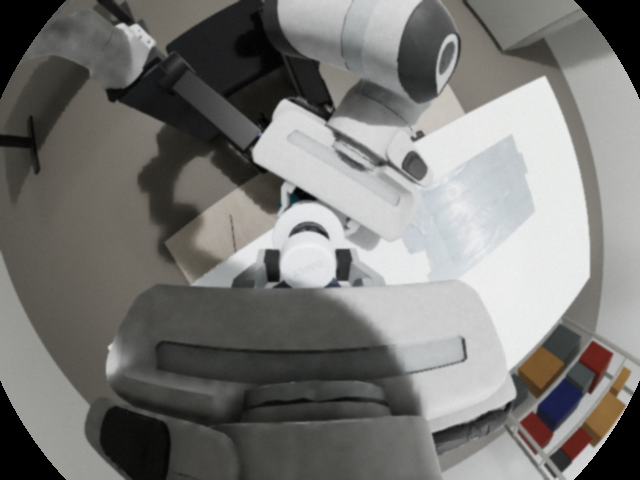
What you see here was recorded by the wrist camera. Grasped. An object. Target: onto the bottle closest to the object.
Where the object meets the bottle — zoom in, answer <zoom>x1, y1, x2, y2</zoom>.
<zoom>240, 190, 350, 300</zoom>
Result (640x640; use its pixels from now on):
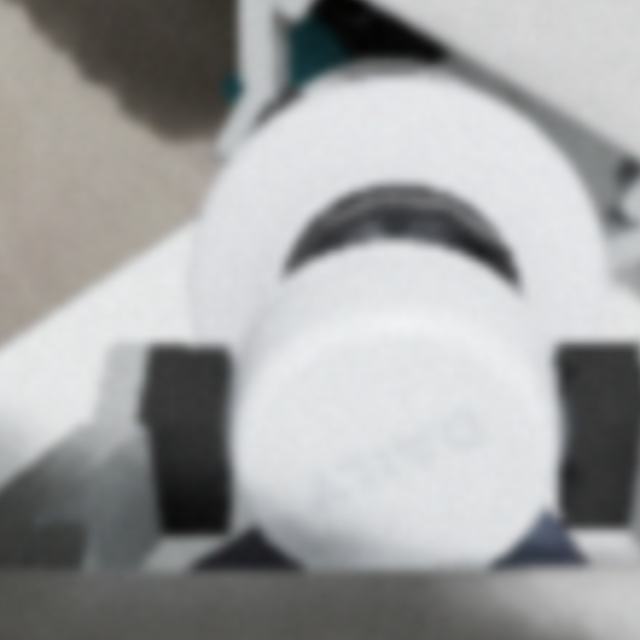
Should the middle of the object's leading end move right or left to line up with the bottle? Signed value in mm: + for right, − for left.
1.6
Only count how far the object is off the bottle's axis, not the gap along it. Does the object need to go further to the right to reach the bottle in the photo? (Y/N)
Y
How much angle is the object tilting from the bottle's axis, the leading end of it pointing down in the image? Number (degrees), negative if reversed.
-14
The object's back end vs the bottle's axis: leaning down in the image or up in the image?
down
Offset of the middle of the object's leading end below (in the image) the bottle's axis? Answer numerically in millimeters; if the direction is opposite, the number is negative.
4.5
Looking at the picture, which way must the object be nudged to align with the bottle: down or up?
Up
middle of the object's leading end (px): x=393, y=387
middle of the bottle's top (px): x=403, y=330
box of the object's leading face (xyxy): [233, 239, 551, 519]
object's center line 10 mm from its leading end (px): x=394, y=427
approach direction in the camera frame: [-0.07, -0.19, 0.98]
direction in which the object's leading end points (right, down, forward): [-0.06, -0.42, 0.91]
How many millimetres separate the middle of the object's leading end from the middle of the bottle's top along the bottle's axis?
Hard to tell when looking along the axis: about 2 to 22 mm. A side view would settle it.
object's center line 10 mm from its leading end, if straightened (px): x=394, y=408
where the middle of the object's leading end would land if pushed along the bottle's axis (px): x=391, y=363
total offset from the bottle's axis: 4.8 mm
